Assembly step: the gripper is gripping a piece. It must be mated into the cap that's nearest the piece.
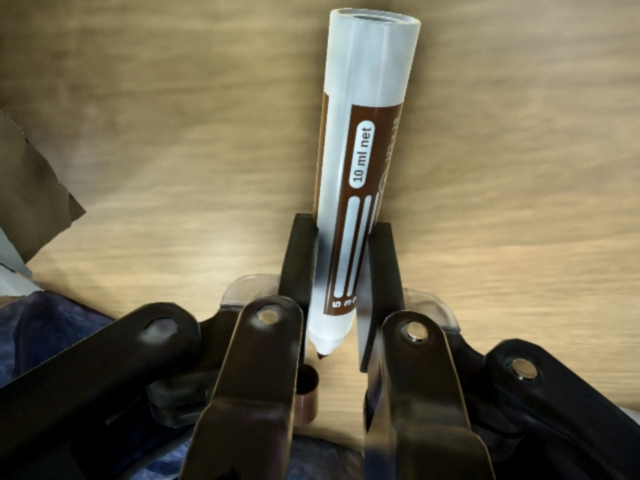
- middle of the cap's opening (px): (301, 378)
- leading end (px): (323, 357)
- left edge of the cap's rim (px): (285, 376)
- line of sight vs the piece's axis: 36°
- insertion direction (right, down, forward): [-0.09, 0.77, 0.63]
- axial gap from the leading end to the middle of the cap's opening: 24 mm
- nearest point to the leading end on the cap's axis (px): (305, 344)
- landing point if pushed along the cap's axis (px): (318, 391)
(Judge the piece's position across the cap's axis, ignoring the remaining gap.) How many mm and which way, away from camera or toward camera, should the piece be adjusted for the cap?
5 mm away from the camera.
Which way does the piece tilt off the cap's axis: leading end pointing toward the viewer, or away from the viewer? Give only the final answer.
toward
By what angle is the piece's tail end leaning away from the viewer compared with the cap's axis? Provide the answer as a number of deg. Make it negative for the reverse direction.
2
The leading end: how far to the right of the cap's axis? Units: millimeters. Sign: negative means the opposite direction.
8
